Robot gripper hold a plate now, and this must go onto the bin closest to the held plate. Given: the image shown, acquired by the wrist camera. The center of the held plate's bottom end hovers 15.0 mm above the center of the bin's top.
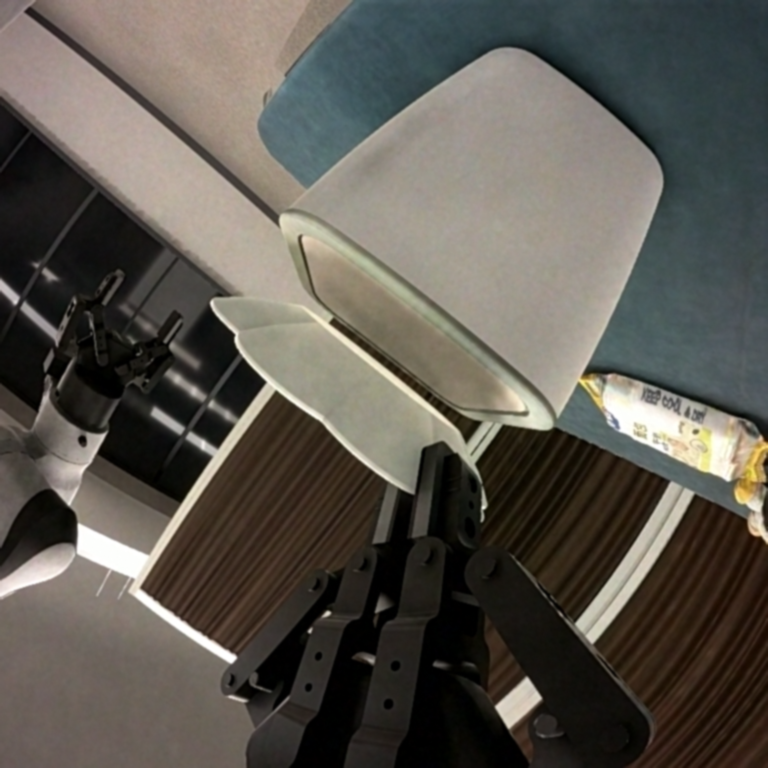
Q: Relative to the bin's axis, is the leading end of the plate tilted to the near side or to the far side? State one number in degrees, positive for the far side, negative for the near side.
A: -8.7
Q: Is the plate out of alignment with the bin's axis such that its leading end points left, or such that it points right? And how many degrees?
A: Right, 1.1 degrees
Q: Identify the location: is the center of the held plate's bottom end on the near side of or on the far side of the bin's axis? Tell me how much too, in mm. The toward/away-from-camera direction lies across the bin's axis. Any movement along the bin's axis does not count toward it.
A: Can't tell exactly from this view: probably between 0.0 mm and 11.0 mm to the far side. I'd look again from closer, or from another side.
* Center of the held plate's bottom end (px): (380, 367)
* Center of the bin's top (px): (399, 341)
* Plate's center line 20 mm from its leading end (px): (356, 398)
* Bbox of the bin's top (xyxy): [266, 191, 579, 437]
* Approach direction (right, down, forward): [0.60, -0.79, 0.09]
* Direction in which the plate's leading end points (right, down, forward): [0.63, -0.78, -0.06]
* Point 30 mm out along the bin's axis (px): (361, 390)
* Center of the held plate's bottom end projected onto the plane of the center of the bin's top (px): (398, 344)
